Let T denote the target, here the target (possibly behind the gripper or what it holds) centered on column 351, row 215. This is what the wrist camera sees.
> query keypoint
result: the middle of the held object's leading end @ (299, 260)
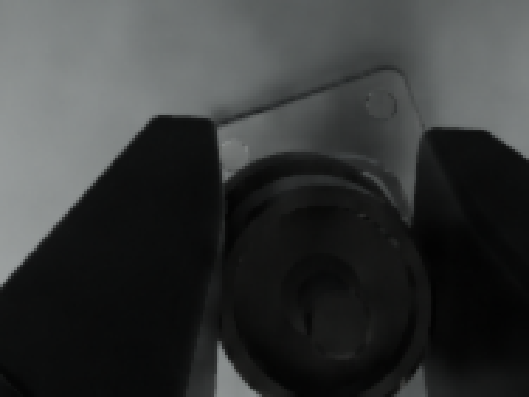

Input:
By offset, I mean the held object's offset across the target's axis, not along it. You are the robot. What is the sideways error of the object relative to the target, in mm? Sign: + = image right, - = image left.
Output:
-3.7 mm
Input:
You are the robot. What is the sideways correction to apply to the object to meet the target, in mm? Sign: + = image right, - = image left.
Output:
+3.7 mm
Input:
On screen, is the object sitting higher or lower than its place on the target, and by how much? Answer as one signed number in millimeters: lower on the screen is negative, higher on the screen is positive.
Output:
-3.0 mm
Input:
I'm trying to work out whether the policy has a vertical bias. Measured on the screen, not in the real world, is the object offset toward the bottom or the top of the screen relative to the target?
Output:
Bottom
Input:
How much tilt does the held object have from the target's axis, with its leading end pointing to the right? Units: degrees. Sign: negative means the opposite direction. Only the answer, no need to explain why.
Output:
-2.6
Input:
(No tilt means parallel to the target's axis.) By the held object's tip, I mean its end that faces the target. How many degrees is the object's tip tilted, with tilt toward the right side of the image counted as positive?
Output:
-2.6°
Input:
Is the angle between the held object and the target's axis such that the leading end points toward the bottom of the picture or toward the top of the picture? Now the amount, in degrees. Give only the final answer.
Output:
up, 5.4°
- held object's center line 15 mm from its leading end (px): (325, 301)
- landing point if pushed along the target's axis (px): (299, 259)
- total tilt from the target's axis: 6.0°
